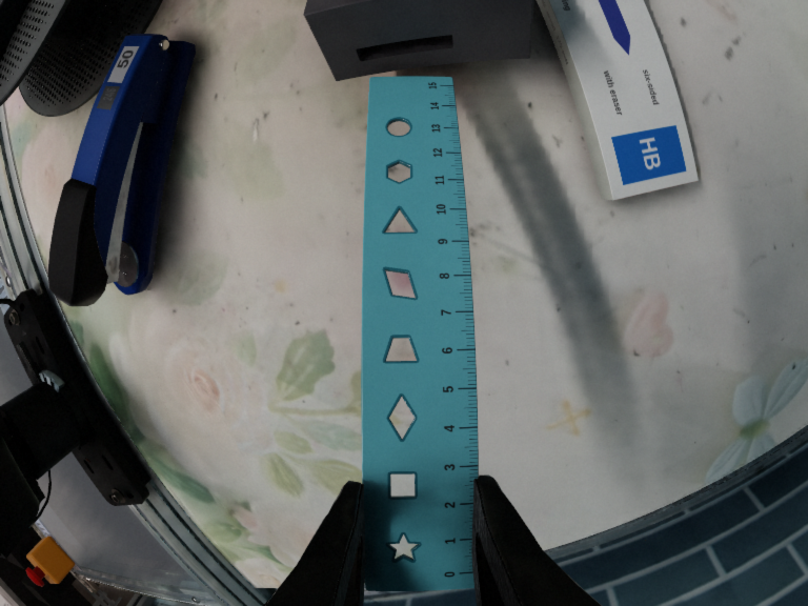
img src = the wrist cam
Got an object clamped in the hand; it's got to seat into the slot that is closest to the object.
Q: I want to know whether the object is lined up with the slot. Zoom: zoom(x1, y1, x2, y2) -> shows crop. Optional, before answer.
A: zoom(230, 20, 620, 410)
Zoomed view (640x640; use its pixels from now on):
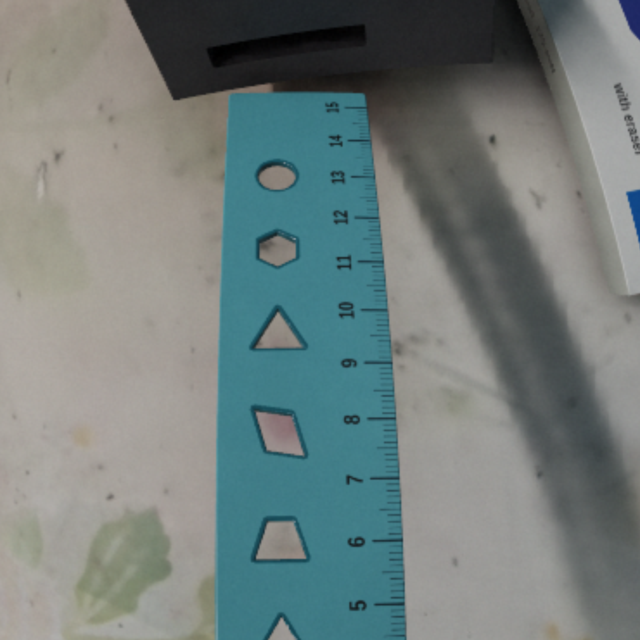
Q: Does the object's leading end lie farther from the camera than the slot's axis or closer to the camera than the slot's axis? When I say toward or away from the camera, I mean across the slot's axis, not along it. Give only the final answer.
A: farther
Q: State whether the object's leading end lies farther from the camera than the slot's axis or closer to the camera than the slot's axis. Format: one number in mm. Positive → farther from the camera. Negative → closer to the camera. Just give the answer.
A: +8.2
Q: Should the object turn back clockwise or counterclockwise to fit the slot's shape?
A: counterclockwise
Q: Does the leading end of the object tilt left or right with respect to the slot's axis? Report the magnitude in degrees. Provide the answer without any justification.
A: right, 1°
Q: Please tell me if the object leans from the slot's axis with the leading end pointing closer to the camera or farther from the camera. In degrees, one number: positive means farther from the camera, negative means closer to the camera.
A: 0
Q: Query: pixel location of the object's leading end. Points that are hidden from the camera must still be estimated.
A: (297, 94)
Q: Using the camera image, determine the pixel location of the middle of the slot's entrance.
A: (286, 45)
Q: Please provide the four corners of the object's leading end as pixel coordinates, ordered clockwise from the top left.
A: (228, 93), (365, 92), (364, 97), (229, 98)
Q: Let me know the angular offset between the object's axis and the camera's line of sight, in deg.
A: 43°
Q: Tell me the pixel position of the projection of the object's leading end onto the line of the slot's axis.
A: (287, 67)
